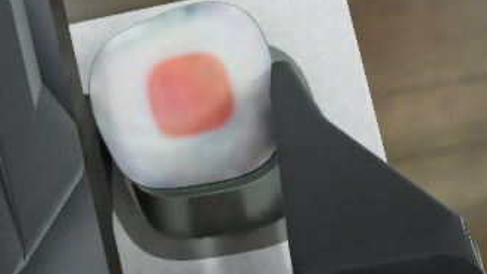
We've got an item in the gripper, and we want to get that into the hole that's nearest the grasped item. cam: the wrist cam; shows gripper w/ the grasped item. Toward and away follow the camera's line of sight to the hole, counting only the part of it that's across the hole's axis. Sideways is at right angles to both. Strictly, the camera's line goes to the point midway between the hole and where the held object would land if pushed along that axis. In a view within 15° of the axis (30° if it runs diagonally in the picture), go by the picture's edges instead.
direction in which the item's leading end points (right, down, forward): [0.05, 0.29, 0.96]
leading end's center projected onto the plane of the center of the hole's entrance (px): (212, 142)
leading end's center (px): (198, 108)
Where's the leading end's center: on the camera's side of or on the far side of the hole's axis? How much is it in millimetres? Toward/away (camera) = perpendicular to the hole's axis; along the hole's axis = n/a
far side, 1.5 mm
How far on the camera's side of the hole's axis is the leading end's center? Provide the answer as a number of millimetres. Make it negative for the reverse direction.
-1.5
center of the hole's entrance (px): (216, 148)
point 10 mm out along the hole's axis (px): (208, 128)
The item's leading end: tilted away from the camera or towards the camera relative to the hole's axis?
away
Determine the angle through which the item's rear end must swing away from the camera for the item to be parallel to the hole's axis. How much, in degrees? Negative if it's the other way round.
14
